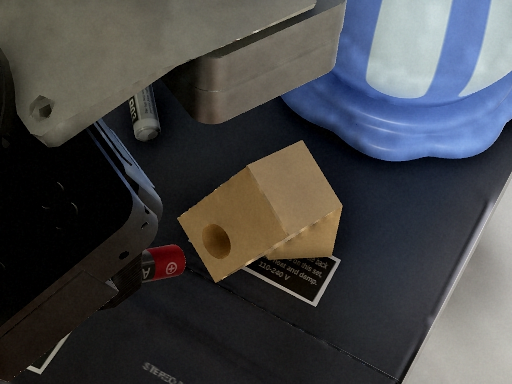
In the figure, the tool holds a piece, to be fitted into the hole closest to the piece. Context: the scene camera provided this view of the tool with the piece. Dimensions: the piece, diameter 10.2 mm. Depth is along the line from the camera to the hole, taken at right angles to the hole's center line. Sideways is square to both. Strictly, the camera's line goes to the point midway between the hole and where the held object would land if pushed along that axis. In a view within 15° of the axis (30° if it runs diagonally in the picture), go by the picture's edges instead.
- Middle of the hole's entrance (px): (216, 241)
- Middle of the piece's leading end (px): (179, 259)
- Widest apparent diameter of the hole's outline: 38 px
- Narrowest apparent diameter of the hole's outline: 26 px
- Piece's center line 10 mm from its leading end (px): (154, 263)
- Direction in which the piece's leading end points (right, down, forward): [0.72, -0.10, 0.68]
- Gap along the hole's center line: 19 mm
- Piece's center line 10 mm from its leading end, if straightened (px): (157, 270)
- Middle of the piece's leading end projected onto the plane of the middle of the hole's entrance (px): (216, 239)
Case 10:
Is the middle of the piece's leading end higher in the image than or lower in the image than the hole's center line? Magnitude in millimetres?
0 mm
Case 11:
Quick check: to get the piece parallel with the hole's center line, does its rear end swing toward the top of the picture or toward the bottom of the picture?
Down
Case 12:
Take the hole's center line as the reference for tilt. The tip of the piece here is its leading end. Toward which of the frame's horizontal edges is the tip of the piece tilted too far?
Toward the bottom edge
